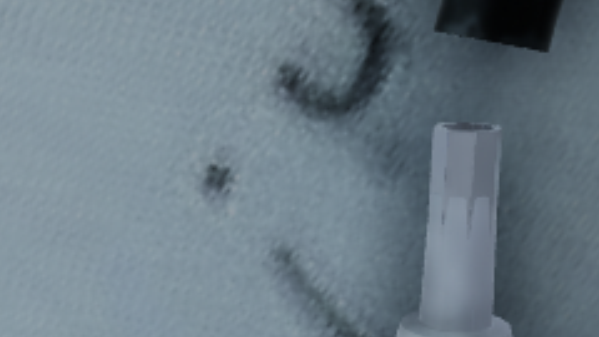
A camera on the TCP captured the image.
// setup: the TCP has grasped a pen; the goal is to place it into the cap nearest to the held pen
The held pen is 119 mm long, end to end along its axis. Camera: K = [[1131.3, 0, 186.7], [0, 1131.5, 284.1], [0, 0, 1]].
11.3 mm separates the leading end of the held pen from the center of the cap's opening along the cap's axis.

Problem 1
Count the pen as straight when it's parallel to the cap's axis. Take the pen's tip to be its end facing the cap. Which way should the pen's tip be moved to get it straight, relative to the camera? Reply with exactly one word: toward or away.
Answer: away
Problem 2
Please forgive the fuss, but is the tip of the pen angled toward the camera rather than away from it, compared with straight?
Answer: Yes
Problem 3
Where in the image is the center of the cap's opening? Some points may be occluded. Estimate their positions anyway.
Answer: [490, 41]
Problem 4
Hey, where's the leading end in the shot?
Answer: [468, 126]
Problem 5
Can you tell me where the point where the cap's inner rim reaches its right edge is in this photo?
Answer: [529, 49]
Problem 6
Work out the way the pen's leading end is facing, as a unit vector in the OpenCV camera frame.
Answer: [-0.01, -0.96, -0.28]
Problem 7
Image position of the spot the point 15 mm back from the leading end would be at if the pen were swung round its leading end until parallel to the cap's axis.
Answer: [441, 235]
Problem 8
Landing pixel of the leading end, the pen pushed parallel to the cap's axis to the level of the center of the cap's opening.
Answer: [489, 41]
